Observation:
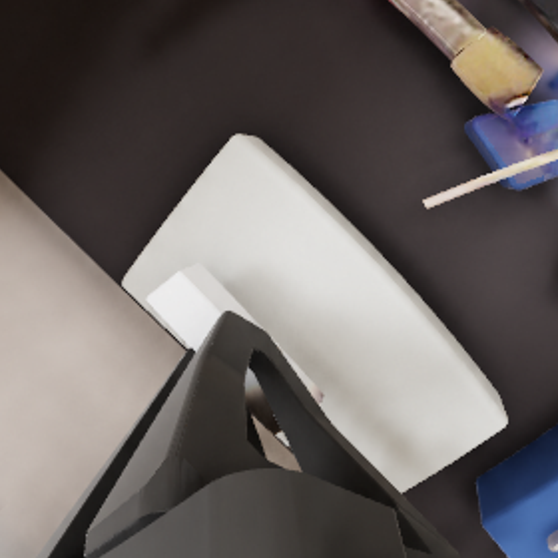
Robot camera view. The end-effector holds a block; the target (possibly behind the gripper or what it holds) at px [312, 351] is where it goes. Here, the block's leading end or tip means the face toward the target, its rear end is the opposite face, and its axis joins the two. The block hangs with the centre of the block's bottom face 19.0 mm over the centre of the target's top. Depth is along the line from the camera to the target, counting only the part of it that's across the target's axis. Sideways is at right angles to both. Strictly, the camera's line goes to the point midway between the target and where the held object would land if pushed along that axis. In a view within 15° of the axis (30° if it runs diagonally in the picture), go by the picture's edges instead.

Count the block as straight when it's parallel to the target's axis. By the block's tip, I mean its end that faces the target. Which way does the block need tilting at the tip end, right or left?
Left

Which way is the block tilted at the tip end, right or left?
Right

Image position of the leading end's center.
[245, 340]

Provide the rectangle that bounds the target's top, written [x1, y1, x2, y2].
[118, 132, 510, 518]

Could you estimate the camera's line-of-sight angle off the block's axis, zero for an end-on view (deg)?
28 deg

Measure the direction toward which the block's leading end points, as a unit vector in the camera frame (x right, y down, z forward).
[0.41, -0.36, 0.84]

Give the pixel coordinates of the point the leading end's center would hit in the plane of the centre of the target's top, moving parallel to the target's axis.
[262, 318]
